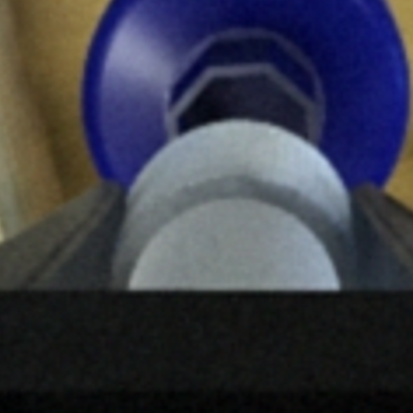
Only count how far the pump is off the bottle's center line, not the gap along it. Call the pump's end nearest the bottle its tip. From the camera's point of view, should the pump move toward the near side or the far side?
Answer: Toward the near side.
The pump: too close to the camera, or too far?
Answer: Too far
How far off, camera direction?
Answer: 2.1 mm too far from the camera.
